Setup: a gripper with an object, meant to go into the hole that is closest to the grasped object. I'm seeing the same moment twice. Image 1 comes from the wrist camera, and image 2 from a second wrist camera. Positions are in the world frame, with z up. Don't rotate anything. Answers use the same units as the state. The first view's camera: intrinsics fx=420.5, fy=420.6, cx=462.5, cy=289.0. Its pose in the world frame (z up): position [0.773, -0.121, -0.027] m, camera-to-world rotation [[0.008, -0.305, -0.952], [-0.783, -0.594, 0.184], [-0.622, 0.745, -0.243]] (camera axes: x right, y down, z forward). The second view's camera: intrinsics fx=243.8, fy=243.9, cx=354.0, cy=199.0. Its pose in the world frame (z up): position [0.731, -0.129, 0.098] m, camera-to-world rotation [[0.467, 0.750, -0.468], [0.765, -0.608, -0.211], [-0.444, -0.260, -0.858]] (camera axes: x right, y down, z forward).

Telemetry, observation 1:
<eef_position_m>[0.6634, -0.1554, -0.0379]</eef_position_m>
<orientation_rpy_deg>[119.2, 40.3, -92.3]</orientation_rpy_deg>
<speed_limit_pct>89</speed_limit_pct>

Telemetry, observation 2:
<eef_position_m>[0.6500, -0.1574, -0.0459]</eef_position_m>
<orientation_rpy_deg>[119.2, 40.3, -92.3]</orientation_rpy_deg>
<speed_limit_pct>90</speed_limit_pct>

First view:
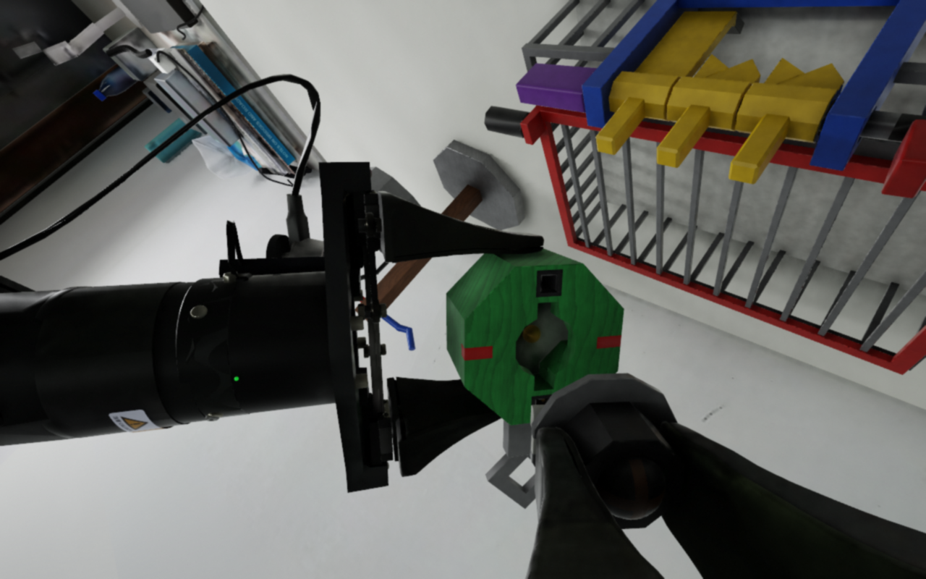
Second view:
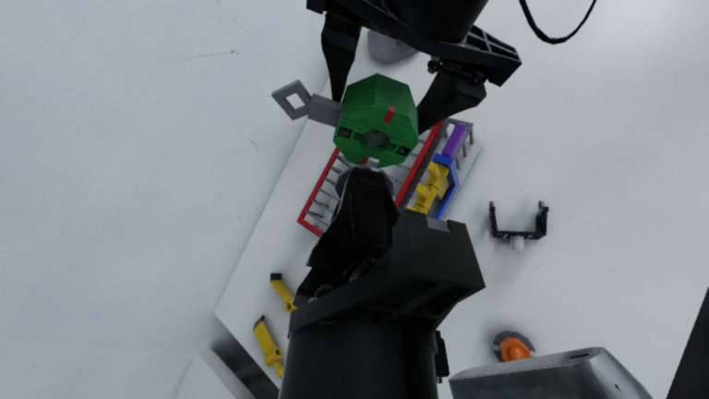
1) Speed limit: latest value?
90%
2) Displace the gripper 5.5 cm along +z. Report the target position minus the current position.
[0.0000, 0.0000, 0.0550]
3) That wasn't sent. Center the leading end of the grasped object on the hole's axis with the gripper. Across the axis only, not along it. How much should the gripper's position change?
[0.0025, 0.0011, -0.0056]
